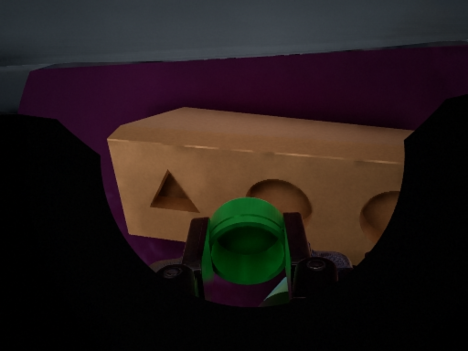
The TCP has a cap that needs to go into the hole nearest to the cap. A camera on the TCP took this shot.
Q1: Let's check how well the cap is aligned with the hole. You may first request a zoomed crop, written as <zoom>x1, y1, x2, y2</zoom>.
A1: <zoom>180, 100, 410, 330</zoom>
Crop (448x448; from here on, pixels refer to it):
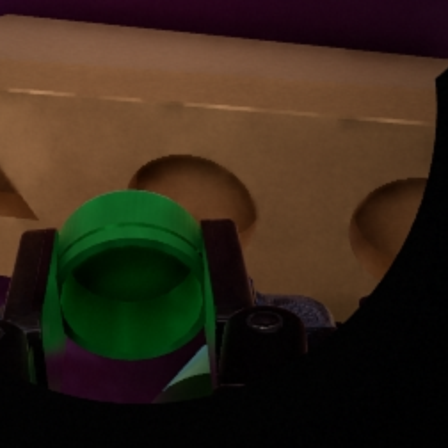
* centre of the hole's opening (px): [189, 211]
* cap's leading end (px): [130, 245]
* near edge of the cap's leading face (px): [151, 188]
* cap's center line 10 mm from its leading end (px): [131, 278]
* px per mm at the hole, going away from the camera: 3.4
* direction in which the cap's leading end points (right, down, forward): [0.01, -0.54, 0.84]
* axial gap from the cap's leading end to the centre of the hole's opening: 33.2 mm
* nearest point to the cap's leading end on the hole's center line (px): [153, 305]
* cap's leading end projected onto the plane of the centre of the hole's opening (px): [171, 155]

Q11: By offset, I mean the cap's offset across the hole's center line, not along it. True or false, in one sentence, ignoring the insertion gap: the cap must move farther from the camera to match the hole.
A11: True, it must move farther from the camera.

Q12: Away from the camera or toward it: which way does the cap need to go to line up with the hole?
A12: away

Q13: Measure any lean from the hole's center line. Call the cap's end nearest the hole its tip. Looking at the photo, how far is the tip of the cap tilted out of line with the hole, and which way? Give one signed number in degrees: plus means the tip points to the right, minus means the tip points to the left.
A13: -16°

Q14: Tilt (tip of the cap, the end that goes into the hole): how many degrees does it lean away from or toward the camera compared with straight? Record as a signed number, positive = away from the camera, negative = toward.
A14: 5°
